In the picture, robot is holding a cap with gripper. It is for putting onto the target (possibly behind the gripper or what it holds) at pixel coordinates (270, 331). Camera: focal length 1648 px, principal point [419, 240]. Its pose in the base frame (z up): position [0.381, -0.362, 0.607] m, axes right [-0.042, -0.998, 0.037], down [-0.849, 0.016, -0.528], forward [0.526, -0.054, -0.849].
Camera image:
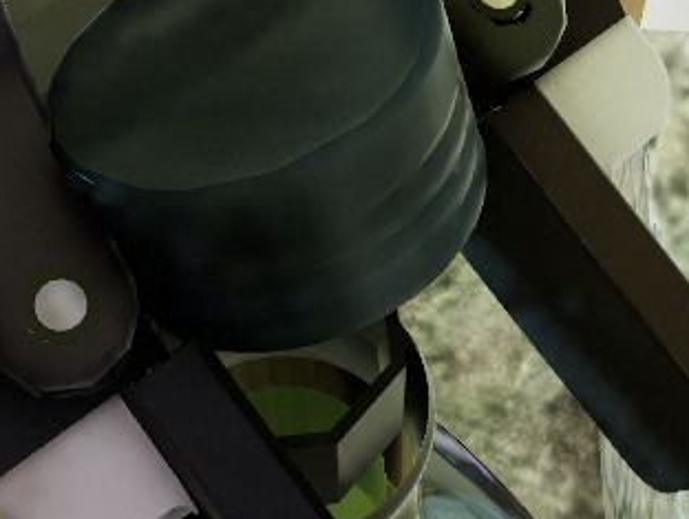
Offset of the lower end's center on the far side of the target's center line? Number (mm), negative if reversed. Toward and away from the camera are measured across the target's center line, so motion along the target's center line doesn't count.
-0.8

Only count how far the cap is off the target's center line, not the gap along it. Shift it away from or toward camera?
Away

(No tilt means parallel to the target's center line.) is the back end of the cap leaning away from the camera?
yes

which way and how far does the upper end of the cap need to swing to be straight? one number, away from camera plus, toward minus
-15°

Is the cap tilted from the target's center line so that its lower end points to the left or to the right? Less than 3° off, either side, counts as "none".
right

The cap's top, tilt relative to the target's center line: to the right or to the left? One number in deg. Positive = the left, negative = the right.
14

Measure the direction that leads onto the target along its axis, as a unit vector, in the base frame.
[0.00, 0.00, -1.00]

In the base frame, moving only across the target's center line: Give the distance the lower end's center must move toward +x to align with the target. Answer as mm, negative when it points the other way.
0.6

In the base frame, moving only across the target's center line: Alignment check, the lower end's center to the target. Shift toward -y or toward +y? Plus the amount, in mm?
+y, 3.5 mm

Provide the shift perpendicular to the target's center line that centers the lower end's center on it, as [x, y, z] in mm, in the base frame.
[0.6, 3.5, 0.0]

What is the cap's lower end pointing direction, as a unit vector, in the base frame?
[-0.24, -0.26, -0.94]

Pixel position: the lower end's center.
[301, 207]

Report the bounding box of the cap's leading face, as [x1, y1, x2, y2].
[119, 81, 489, 355]

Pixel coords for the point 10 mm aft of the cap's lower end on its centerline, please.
[265, 120]

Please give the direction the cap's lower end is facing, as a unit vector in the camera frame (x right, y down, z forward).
[0.24, 0.69, 0.68]

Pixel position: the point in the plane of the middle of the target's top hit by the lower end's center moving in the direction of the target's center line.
[306, 336]

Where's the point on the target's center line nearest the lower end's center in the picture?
[259, 202]
